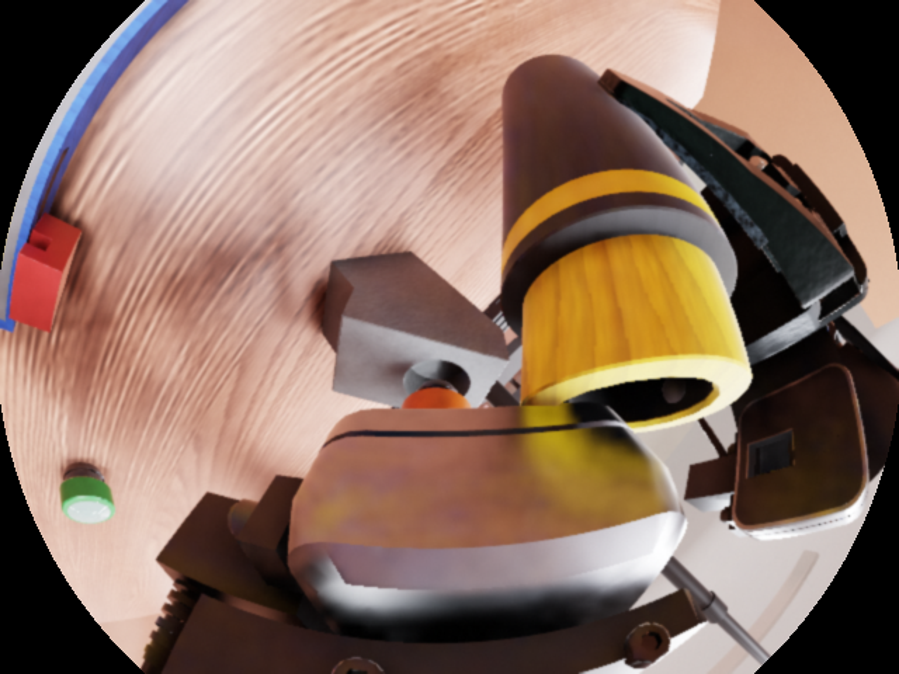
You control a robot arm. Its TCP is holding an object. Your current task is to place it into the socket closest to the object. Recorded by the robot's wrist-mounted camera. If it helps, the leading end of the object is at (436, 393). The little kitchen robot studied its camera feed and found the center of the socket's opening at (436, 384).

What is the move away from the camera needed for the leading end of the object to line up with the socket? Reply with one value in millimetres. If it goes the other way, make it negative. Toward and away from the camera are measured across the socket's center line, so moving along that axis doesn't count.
-0.1
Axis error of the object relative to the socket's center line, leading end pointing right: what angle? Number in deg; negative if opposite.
0
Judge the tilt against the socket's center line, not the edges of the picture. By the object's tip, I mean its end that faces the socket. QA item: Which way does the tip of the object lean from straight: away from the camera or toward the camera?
The tip leans 6° away from the camera.
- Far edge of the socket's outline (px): (436, 404)
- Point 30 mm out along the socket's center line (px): (435, 435)
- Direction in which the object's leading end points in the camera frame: [-0.02, -0.55, 0.84]
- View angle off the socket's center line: 48°
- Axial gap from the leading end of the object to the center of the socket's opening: 5.7 mm
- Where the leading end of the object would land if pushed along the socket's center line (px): (437, 384)
